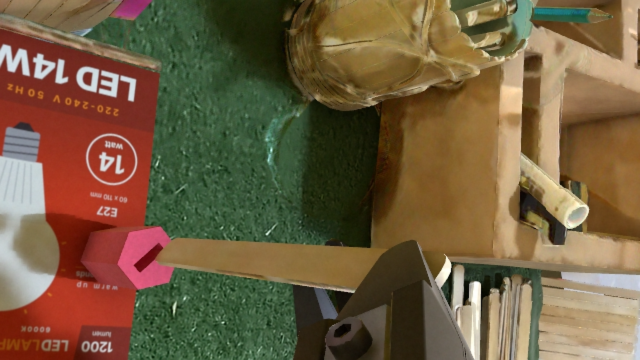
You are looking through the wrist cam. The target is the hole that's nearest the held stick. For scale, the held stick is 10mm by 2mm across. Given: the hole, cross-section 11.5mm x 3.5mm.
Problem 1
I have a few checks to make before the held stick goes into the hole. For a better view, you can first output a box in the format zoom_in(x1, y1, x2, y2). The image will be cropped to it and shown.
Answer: zoom_in(90, 180, 220, 310)
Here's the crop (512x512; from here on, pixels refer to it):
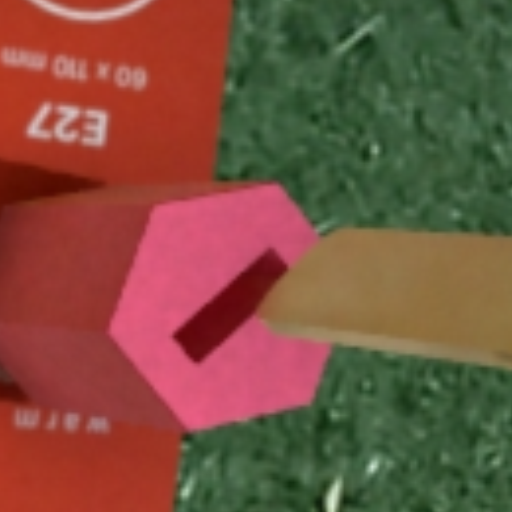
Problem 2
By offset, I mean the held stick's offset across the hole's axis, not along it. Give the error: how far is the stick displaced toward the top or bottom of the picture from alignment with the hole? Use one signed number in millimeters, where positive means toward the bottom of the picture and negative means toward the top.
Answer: -2.4 mm
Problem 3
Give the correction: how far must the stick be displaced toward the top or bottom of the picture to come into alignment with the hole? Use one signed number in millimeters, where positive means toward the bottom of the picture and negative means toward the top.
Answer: +2.4 mm
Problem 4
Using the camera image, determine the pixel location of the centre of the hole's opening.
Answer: (234,305)
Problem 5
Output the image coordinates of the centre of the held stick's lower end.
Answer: (295,280)
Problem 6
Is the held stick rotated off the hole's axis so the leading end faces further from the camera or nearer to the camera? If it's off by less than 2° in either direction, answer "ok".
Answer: ok
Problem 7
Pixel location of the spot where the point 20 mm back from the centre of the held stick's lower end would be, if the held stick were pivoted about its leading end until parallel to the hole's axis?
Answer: (402,285)
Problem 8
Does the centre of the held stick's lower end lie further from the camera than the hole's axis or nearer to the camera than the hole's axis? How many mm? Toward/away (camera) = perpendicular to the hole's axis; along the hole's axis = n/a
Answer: 1.8 mm nearer
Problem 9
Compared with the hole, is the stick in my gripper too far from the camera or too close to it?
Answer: It's too close to the camera.
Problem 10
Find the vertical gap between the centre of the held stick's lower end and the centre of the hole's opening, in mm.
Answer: 16.6
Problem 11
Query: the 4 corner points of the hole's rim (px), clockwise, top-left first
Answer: (170,335), (271,245), (296,276), (196,366)
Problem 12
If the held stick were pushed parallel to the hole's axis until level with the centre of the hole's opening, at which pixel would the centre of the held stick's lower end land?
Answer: (216,276)
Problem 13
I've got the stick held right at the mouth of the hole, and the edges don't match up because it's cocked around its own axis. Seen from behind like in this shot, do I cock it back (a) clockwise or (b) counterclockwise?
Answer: a
